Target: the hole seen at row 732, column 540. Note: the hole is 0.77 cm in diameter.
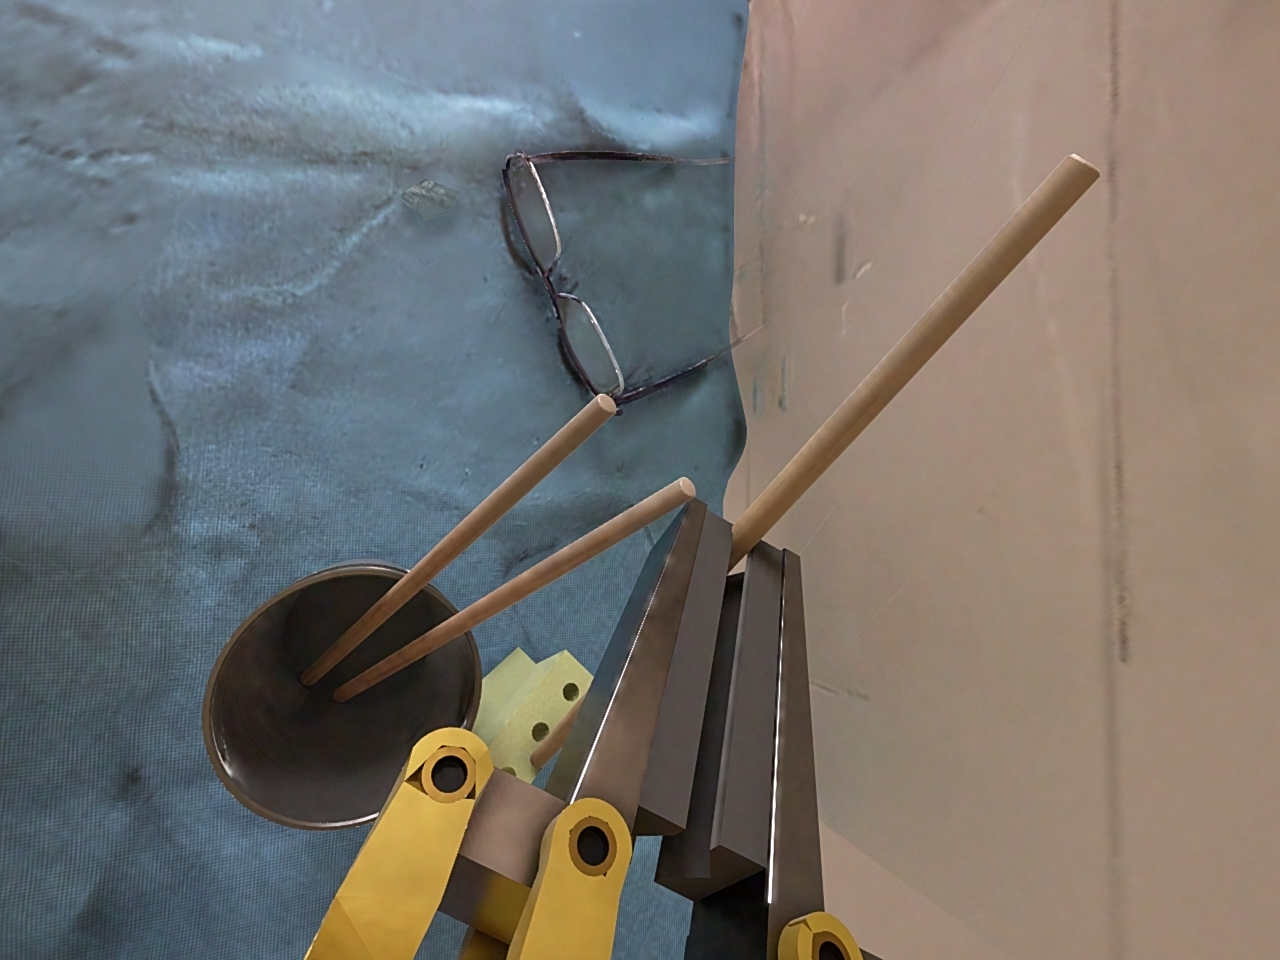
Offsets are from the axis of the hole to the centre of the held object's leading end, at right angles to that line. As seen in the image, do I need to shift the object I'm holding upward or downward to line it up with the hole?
upward
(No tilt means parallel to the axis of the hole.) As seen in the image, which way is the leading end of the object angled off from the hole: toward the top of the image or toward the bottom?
bottom
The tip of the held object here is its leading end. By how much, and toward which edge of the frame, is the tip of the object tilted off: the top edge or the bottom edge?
16° toward the bottom edge
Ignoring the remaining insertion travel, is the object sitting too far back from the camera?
No.
